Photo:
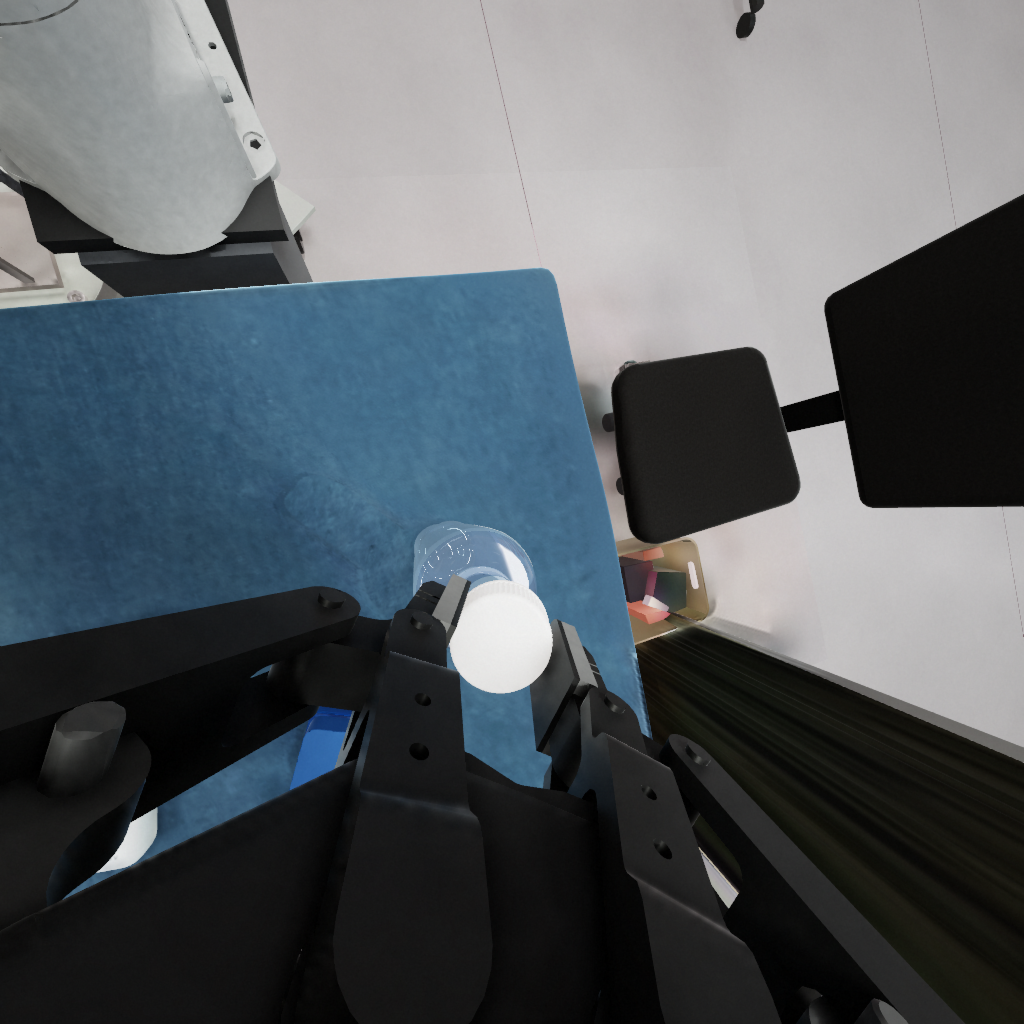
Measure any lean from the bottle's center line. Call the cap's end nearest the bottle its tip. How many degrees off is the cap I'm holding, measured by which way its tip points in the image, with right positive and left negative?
12°
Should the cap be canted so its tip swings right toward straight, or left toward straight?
Left
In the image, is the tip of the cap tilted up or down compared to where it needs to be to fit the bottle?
up
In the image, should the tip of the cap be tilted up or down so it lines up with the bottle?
down
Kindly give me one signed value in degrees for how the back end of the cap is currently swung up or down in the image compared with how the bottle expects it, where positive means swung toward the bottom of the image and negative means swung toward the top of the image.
+3°
